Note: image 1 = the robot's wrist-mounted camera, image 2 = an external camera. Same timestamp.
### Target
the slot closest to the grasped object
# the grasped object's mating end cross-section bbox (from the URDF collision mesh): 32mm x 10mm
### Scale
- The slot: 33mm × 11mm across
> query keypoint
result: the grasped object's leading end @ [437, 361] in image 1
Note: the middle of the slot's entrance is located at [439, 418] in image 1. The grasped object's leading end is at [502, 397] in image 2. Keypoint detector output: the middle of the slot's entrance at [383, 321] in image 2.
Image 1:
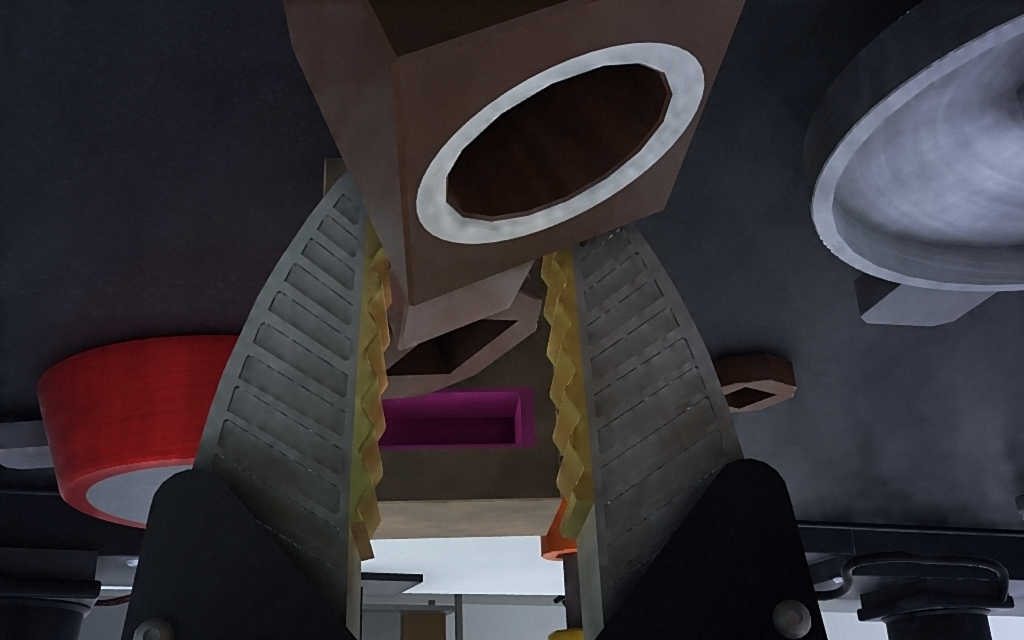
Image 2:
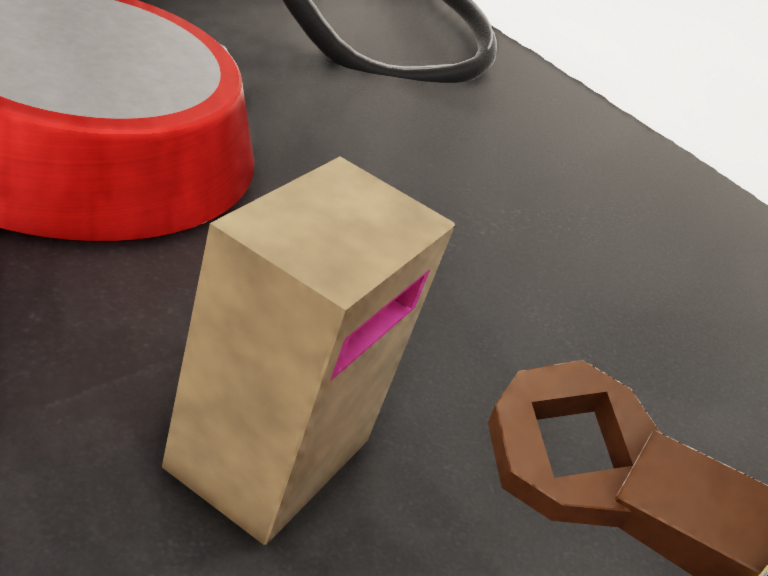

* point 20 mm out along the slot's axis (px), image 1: [440, 385]
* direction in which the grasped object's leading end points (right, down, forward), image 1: [-0.06, 0.39, 0.92]
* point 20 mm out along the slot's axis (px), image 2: [456, 368]
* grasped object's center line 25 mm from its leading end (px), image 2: [604, 461]
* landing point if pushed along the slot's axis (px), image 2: [384, 321]
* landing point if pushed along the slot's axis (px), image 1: [437, 417]
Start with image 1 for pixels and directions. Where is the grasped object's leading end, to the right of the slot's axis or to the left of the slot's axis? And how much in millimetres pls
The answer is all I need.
left, 0.5 mm
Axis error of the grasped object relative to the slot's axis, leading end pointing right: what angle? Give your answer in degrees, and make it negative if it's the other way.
0
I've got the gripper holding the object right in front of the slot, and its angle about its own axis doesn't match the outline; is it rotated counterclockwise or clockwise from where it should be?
It's rotated 22° counterclockwise from where it should be.
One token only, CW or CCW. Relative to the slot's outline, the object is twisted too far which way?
CCW
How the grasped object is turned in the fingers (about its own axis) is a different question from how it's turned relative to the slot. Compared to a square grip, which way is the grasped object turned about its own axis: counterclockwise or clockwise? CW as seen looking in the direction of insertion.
counterclockwise
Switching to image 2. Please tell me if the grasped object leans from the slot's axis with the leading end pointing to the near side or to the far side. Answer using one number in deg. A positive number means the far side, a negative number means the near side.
0
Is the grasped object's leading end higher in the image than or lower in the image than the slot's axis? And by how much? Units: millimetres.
higher, 0.1 mm
